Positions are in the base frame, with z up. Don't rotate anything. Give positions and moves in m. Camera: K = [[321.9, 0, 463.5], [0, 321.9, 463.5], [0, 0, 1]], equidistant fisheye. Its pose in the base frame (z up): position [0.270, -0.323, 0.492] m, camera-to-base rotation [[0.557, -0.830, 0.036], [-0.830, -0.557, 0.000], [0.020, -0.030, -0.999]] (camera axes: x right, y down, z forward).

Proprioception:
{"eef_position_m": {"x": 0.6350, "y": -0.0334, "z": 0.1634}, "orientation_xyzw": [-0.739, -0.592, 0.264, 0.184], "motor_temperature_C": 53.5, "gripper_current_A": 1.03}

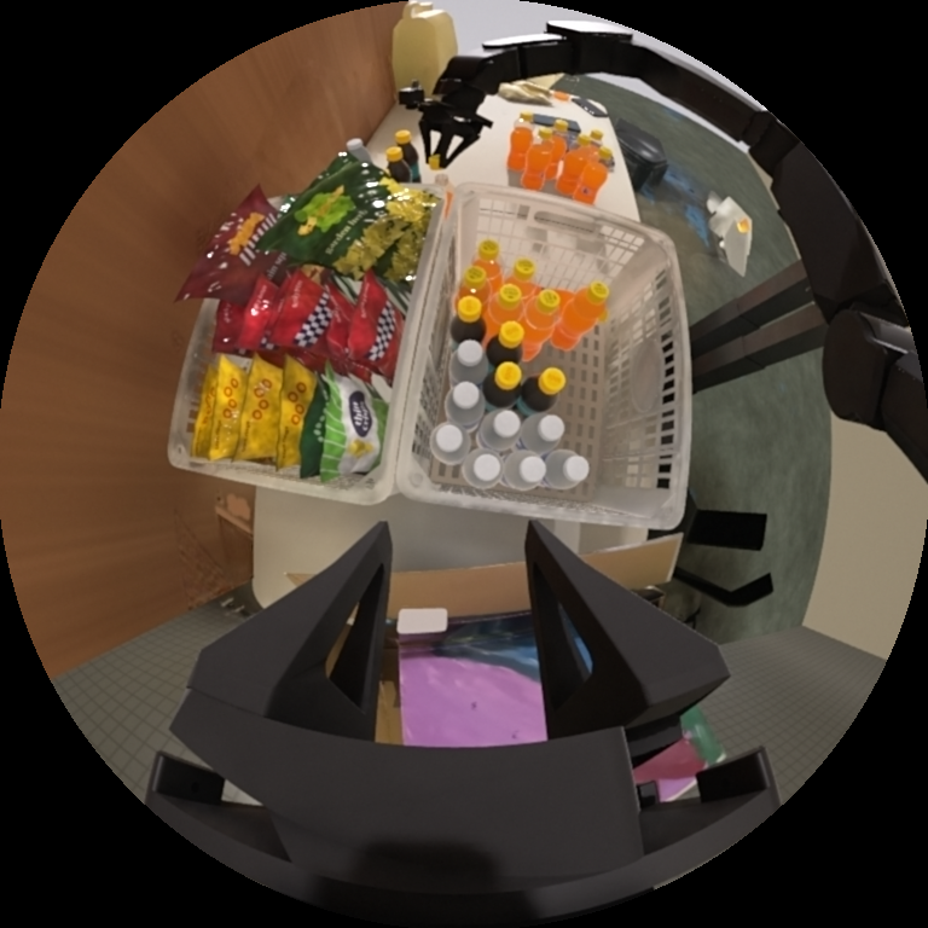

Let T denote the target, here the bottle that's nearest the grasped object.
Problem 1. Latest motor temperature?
53.5 C
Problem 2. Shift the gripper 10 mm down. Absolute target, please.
{"x": 0.6350, "y": -0.0334, "z": 0.1534}
